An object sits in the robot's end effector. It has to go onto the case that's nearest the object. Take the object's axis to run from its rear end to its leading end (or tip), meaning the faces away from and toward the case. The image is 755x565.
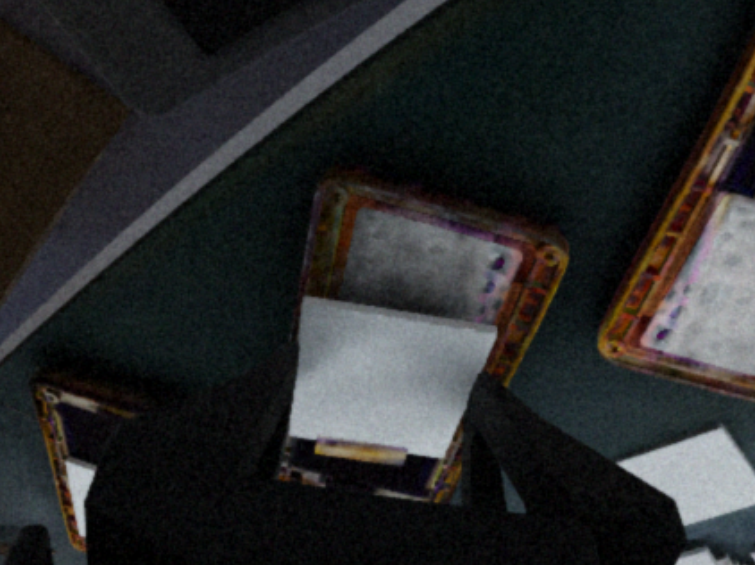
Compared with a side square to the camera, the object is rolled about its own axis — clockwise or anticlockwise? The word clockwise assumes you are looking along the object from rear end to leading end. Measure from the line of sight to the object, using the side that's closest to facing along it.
Clockwise
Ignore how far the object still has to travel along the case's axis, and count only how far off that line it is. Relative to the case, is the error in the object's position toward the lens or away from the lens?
Toward the lens
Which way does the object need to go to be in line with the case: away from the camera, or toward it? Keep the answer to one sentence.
It needs to go away from the camera.
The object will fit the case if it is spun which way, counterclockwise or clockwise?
clockwise
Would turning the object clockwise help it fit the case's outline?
Yes.
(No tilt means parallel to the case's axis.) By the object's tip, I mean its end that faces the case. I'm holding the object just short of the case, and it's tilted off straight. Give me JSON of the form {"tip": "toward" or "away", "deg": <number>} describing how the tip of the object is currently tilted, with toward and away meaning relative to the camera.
{"tip": "toward", "deg": 6}
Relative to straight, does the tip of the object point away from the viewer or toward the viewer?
toward
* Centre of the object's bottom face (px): x=382, y=383
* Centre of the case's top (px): x=388, y=389
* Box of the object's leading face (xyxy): [289, 294, 498, 451]
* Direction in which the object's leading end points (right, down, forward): [0.07, -0.79, 0.61]
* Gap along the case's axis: 7.5 mm
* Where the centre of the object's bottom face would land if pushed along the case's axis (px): x=387, y=359
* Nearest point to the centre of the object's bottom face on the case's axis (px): x=383, y=413
